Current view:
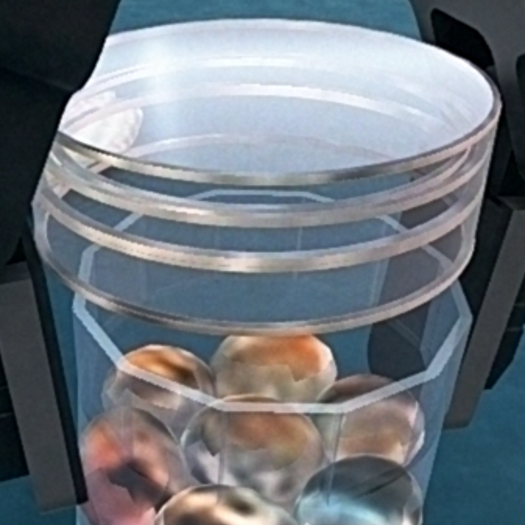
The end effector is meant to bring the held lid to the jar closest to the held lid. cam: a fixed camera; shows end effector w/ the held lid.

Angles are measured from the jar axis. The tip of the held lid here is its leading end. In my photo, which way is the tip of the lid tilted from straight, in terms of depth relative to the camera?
Toward the camera
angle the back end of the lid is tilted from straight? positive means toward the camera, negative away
-4°
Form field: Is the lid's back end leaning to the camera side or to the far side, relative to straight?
The back end leans 4° to the far side.
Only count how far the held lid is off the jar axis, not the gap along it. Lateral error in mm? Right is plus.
-2.9 mm
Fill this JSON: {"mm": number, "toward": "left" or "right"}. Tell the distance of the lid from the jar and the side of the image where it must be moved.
{"mm": 2.9, "toward": "right"}
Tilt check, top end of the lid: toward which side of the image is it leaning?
Left
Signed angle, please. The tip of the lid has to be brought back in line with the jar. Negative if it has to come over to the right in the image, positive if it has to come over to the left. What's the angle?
2°
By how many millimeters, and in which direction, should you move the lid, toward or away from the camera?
8.1 mm toward the camera
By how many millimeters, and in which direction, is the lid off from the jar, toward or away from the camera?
8.1 mm away from the camera
